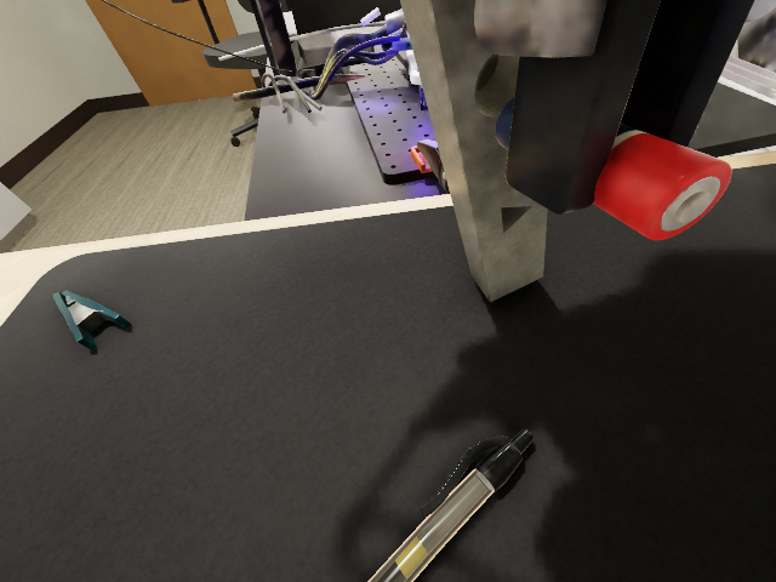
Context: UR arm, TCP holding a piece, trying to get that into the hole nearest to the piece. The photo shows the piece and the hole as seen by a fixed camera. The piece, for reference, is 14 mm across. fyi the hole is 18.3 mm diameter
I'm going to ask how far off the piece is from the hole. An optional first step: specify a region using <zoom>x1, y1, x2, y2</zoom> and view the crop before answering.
<zoom>430, 0, 770, 340</zoom>
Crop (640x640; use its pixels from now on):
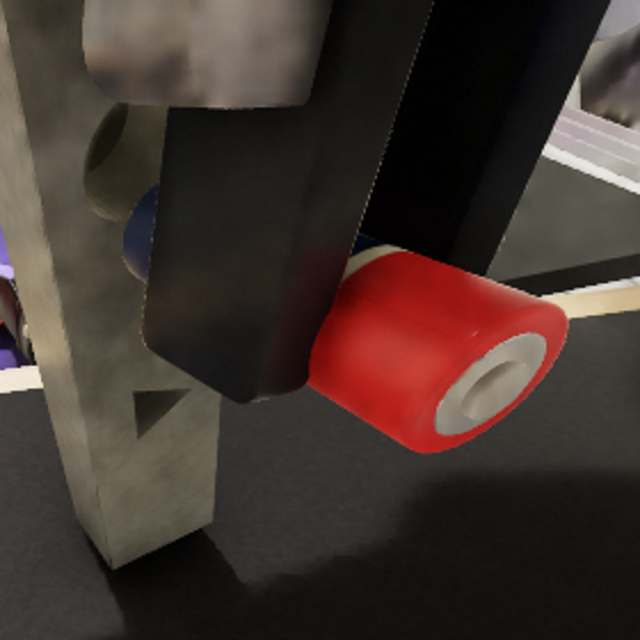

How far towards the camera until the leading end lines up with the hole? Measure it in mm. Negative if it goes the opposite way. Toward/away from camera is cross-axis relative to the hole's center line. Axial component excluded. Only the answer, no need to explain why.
1.0

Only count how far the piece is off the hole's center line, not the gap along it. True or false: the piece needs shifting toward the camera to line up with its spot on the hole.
True

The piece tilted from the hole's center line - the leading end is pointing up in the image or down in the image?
Down

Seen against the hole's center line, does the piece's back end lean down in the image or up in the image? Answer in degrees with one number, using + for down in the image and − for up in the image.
-5

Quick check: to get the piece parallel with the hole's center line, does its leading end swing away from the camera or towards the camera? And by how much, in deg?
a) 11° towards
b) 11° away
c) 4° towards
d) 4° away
c

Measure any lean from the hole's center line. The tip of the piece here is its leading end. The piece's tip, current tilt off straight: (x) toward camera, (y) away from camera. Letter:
y

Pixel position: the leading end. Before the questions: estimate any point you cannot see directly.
(163, 227)

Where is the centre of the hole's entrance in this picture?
(139, 156)

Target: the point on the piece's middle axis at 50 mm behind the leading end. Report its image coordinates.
(493, 389)

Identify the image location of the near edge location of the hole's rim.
(97, 127)

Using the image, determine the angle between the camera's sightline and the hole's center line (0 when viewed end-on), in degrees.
38°

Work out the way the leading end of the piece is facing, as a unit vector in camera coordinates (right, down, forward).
[-0.28, -0.66, 0.70]

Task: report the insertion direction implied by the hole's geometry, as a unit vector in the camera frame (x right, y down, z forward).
[-0.30, -0.73, 0.62]

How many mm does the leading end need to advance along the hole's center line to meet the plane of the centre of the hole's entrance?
12.6 mm

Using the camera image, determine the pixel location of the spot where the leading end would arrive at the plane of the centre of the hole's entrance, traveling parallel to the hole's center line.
(119, 196)

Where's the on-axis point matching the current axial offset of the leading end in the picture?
(186, 184)

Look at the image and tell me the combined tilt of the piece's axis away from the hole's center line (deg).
6°
